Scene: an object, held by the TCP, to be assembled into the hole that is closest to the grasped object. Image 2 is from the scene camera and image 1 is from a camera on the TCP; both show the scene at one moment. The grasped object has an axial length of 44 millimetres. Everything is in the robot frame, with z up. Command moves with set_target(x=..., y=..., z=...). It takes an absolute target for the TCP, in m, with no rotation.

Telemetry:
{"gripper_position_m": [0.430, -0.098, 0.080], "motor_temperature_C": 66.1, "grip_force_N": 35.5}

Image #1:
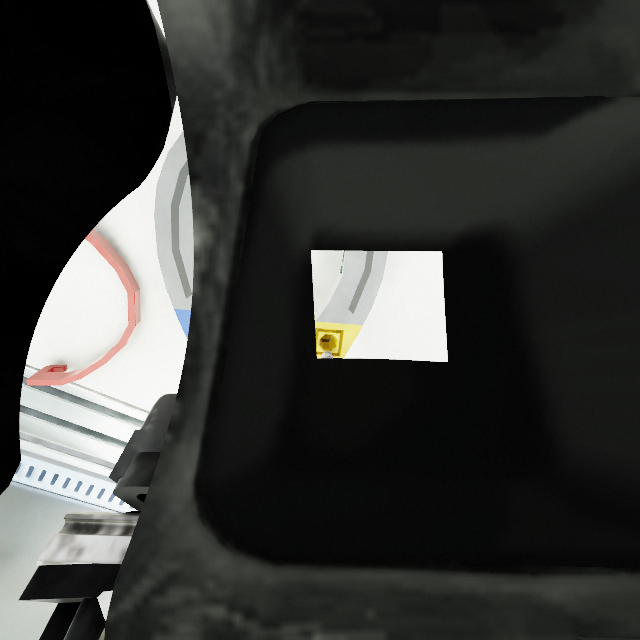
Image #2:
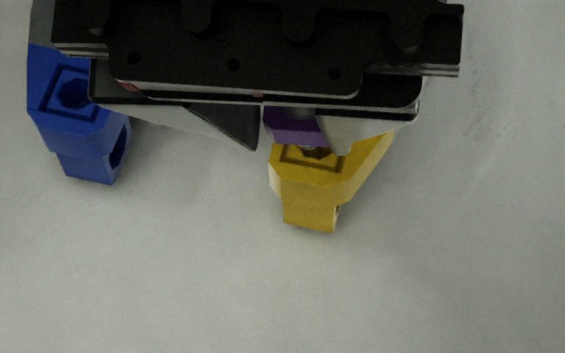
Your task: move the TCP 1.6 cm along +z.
set_target(x=0.430, y=-0.098, z=0.096)
